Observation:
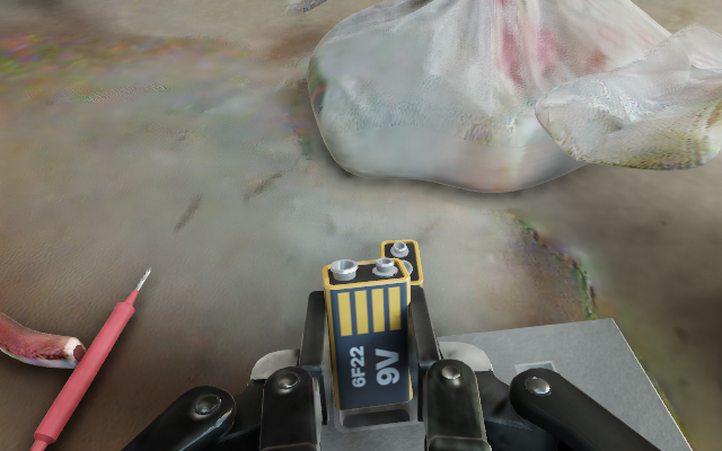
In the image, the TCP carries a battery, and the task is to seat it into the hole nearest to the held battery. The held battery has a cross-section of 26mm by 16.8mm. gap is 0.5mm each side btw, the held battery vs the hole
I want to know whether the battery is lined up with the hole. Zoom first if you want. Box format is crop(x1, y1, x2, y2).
crop(220, 191, 480, 451)
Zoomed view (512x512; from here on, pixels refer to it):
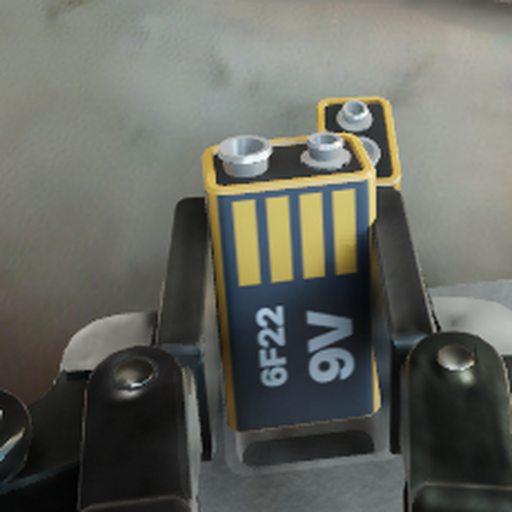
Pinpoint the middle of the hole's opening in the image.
[309, 410]
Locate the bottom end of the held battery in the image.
[299, 393]
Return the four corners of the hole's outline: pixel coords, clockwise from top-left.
[231, 373], [375, 357], [394, 450], [237, 469]
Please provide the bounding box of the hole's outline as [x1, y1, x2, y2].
[231, 357, 394, 469]
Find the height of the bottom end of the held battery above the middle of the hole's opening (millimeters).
7.0 mm
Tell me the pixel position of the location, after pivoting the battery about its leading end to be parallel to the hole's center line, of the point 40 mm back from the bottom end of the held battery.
[293, 257]
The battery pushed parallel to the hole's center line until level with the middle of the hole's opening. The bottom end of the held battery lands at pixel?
[300, 411]
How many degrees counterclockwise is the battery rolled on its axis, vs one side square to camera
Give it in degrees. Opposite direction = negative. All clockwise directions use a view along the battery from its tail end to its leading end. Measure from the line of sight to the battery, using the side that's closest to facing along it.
6.1
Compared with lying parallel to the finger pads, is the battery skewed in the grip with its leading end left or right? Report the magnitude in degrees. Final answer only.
right, 0.6°
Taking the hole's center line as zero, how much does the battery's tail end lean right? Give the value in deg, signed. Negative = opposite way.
-0.9
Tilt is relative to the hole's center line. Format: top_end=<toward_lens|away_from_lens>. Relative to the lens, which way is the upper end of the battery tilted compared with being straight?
top_end=away_from_lens
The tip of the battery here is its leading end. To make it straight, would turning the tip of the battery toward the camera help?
No
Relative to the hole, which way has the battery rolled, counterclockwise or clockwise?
counterclockwise
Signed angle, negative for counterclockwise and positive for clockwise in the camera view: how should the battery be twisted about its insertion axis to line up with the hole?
2.3°
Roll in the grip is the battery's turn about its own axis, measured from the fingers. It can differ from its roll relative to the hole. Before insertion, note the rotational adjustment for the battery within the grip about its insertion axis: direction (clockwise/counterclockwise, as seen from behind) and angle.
Clockwise, 6.7°
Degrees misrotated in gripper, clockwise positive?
-6.7°
